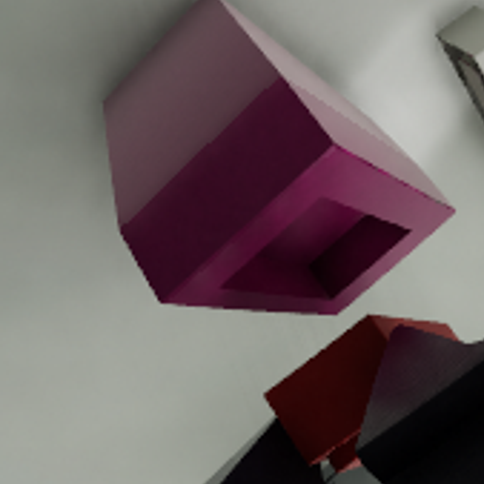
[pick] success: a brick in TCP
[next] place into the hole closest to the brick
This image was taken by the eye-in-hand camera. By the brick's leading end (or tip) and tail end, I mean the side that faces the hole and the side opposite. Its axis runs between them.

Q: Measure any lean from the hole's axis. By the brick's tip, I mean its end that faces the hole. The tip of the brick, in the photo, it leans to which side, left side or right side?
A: right

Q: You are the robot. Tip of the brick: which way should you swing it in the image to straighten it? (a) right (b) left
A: b

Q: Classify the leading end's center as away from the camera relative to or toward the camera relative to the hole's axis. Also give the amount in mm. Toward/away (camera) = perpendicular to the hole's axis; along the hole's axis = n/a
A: Hard to tell from this view: probably between 7.0 mm toward and 3.0 mm away. I'd look again from closer, or from another side.

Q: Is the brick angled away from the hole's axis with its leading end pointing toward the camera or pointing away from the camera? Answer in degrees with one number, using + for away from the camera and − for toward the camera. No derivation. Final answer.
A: 1

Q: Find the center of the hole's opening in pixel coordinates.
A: (327, 256)

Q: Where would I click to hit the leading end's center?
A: (366, 355)

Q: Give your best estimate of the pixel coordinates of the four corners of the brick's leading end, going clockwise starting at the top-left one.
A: (261, 394), (368, 313), (447, 322), (365, 385)

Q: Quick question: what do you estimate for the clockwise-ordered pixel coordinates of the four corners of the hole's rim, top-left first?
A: (217, 288), (321, 195), (412, 230), (331, 300)

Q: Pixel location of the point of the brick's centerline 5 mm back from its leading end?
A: (377, 371)

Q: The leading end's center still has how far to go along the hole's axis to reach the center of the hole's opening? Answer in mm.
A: 27.8 mm

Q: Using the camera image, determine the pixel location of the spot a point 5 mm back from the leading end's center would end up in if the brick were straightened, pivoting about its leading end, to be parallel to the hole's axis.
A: (378, 370)

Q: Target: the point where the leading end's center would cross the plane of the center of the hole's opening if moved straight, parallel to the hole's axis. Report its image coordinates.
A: (306, 273)
